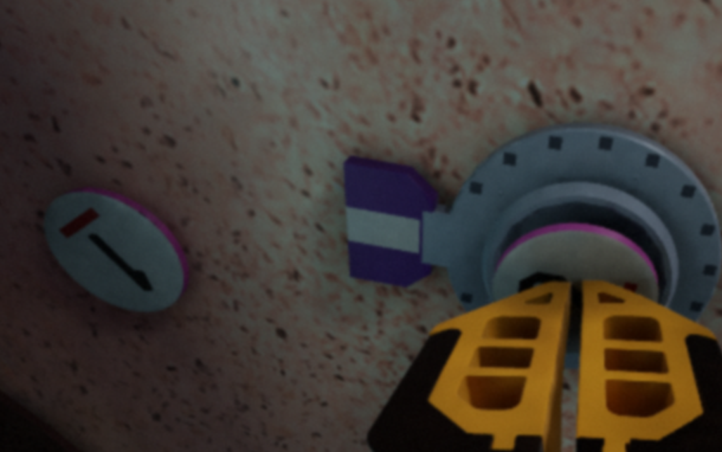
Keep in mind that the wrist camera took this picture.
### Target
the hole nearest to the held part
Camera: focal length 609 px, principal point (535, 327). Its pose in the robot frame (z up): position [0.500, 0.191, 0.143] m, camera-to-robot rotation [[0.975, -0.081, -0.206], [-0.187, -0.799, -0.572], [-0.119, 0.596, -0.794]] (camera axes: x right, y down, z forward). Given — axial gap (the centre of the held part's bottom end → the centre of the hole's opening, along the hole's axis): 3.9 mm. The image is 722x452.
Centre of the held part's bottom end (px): (575, 288)
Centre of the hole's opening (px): (577, 282)
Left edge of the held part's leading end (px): (494, 280)
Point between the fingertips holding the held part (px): (579, 294)
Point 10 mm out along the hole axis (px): (574, 304)
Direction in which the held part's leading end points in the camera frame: [0.10, -0.72, 0.69]
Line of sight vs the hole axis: 33°
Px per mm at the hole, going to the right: 4.0
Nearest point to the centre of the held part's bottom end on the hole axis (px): (576, 290)

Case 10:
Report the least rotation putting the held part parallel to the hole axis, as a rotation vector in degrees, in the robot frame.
[-9, 1, 0]

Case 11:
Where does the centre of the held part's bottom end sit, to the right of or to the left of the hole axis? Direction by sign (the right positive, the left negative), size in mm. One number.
0

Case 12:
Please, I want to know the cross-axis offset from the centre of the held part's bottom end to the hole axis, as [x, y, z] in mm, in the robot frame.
[0.2, -0.6, 0.0]

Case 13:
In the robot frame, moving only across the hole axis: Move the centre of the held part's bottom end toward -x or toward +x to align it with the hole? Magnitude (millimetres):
0 mm

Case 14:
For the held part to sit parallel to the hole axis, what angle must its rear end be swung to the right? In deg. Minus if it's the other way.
-1

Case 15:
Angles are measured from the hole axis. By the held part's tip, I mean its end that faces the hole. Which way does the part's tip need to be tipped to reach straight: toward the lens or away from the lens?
Away from the lens, by 9°.

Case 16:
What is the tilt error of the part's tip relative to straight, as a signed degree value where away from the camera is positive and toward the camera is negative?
-9°
